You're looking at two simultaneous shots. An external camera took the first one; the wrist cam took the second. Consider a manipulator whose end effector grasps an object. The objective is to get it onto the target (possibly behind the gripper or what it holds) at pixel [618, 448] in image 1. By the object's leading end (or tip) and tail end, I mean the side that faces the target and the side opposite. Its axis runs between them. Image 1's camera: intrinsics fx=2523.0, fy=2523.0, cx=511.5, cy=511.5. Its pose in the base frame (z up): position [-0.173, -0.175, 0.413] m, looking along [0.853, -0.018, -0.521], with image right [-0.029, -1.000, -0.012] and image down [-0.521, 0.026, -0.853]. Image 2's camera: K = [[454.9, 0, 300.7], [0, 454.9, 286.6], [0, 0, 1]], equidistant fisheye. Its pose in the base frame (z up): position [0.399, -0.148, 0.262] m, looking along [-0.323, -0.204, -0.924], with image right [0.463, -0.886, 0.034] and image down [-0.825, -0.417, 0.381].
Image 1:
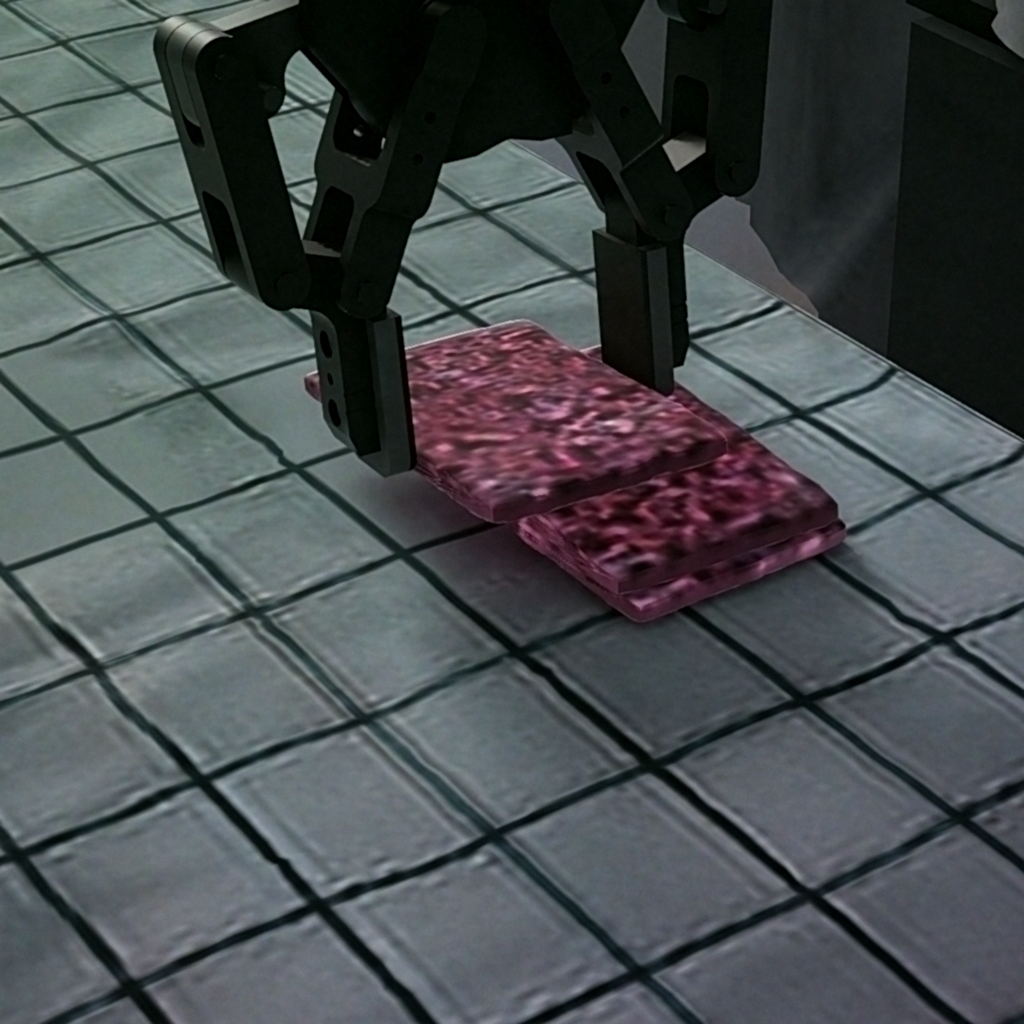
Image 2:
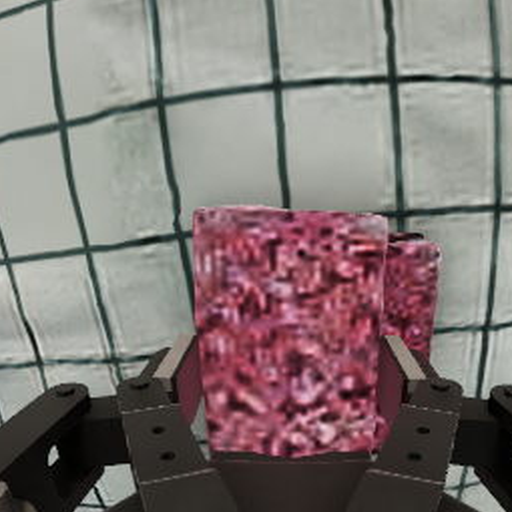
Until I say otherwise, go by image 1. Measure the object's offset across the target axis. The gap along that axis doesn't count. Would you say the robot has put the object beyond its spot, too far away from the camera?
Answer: No
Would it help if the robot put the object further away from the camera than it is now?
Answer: Yes
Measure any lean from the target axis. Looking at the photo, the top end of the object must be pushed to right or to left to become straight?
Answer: right
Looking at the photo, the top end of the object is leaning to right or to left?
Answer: left
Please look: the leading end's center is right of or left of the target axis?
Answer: left
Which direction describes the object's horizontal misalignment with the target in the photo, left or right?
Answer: Left
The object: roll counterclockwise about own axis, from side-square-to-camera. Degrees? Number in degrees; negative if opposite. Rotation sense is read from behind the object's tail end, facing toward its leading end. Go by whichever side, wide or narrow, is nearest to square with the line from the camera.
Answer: 26
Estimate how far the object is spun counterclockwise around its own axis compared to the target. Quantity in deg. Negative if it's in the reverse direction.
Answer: -2
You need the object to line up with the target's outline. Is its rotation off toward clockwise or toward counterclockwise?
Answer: It's off toward clockwise.
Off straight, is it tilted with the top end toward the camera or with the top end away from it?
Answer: Top away
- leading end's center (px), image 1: (509, 423)
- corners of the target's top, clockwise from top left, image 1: (405, 398), (621, 336), (847, 502), (614, 580)
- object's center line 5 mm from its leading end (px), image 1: (507, 403)
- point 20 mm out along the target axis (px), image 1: (619, 371)
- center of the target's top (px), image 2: (350, 367)
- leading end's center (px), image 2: (289, 353)
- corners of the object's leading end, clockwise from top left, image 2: (193, 206), (385, 206), (368, 468), (211, 469)
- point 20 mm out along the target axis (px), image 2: (358, 399)
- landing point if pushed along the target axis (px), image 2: (289, 342)
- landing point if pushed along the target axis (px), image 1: (509, 452)
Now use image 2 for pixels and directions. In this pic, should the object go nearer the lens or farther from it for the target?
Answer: Farther
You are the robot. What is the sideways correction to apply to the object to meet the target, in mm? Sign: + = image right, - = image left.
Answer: +20.8 mm
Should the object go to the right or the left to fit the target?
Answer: It should go to the right.
